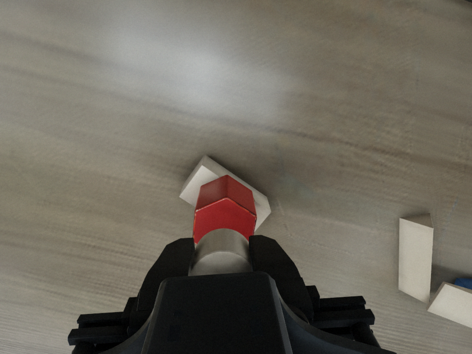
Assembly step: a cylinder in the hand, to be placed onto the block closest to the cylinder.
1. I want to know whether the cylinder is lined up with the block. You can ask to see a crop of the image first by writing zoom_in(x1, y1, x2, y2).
zoom_in(160, 140, 340, 320)
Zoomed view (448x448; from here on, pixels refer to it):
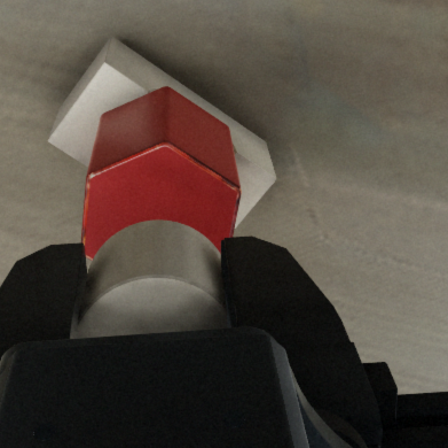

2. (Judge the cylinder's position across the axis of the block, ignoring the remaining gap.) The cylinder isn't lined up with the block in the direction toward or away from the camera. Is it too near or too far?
Too near

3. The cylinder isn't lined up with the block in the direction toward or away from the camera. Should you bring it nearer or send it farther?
Farther

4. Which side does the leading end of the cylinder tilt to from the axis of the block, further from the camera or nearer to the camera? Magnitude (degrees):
further, 12 degrees

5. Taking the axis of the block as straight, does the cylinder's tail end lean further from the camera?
no

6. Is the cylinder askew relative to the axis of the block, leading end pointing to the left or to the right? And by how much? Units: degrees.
0 degrees

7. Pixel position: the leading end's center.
[158, 288]

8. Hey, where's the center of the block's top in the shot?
[160, 223]

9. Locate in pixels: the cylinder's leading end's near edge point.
[159, 218]

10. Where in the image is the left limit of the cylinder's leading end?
[85, 287]

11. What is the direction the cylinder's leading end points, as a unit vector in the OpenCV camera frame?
[-0.03, -0.13, 0.99]

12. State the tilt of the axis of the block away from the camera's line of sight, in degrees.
29 degrees

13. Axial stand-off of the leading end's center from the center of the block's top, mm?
32 mm

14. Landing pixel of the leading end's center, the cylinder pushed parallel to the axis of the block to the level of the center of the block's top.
[160, 212]

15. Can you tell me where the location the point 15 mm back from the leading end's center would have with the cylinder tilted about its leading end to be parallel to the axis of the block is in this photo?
[157, 335]

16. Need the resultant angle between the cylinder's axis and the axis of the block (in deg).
12 degrees
